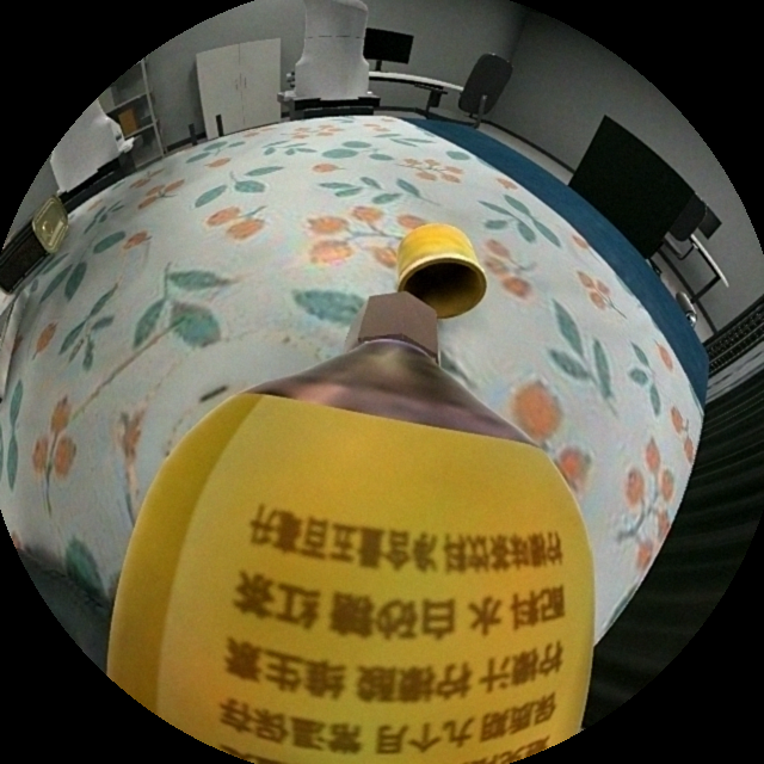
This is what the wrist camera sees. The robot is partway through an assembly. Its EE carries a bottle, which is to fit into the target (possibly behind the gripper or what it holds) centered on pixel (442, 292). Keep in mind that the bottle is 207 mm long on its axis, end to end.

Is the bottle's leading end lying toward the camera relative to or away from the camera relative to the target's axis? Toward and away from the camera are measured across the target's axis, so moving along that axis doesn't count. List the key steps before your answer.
Leading end at [396, 328], target at [442, 292]
Gap along the axis ≈ 17.7 mm
Pushed straight in, it lands at [393, 286]
Its miss has a component of 11.4 px toward the camera
Scale that way ≈ 1.97 px/mm
Offset = 11.4 / 1.97 = 5.8 mm
So: Toward
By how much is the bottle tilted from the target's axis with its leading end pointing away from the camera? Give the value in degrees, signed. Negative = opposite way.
+18
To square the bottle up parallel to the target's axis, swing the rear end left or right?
Right
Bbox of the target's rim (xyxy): [402, 262, 481, 316]
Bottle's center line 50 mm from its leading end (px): [373, 494]
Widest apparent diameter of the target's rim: 79 px
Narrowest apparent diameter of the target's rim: 53 px
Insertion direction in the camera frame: [-0.02, -0.91, 0.42]
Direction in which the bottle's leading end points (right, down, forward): [0.12, -0.75, 0.65]
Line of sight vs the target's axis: 48°
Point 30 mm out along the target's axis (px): [456, 367]
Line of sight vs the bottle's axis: 38°
